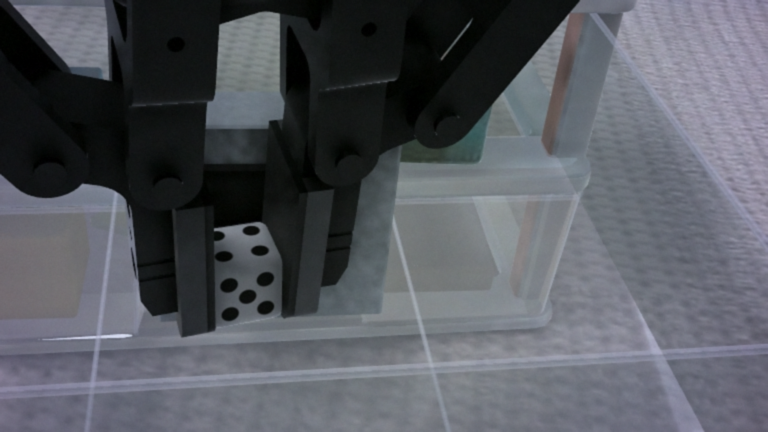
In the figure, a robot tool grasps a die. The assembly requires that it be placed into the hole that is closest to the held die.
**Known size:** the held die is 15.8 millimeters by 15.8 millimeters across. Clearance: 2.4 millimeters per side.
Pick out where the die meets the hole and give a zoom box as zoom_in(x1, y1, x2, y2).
zoom_in(110, 130, 310, 330)
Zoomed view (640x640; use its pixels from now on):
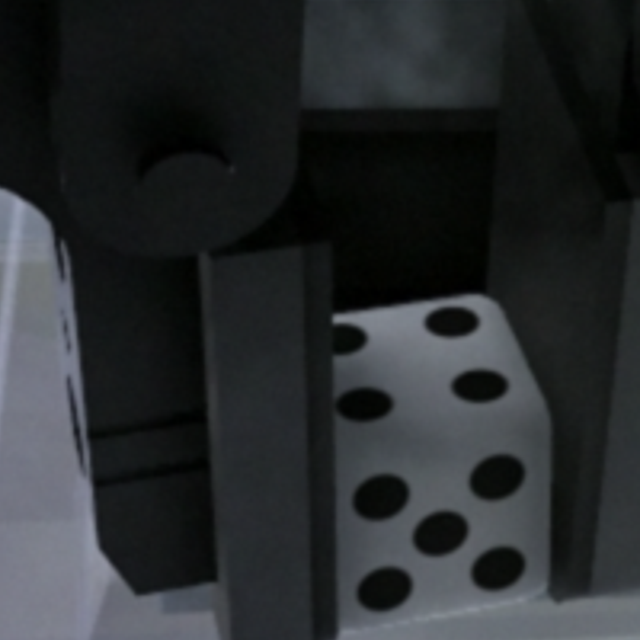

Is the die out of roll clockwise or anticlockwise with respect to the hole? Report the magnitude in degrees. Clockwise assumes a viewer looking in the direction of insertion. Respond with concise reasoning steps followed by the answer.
Across its leading end, its midline runs from (271, 410) to (497, 374)
Matched to the hole, that would run from (270, 409) to (497, 375)
So it's rolled about 1° anticlockwise
So: anticlockwise, 1°

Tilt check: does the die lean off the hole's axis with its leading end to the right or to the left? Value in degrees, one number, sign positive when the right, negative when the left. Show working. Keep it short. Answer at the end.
Leading end at (385, 392)
10 mm back along its center line: (419, 479)
If it were straight, that would be at (387, 491)
The difference has a component of 32.0 px to the right
At about 15.62 px/mm, that's 32.0 / 15.62 = 2.0 mm
Its rear end leans asin(2.0 / 10) = 12° that way, so its leading end points to the left
So: -12

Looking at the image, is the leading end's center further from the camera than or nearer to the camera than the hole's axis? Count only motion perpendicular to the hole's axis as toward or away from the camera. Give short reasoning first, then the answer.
Leading end at (385, 392), hole at (376, 254)
Gap along the axis ≈ 7.6 mm
Pushed straight in, it lands at (383, 322)
Its miss has a component of 67.7 px further from the camera
Scale that way ≈ 11.42 px/mm
Offset = 67.7 / 11.42 = 5.9 mm
So: further

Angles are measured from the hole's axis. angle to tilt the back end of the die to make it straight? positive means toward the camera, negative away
-4°

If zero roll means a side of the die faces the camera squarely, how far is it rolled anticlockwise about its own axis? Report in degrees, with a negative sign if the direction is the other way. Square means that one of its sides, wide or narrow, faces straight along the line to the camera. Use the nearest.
-15
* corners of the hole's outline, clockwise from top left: (215, 132), (531, 130), (525, 367), (229, 374)
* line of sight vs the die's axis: 37°
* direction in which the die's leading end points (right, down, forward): [-0.35, -0.54, 0.77]
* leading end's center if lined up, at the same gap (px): (378, 324)
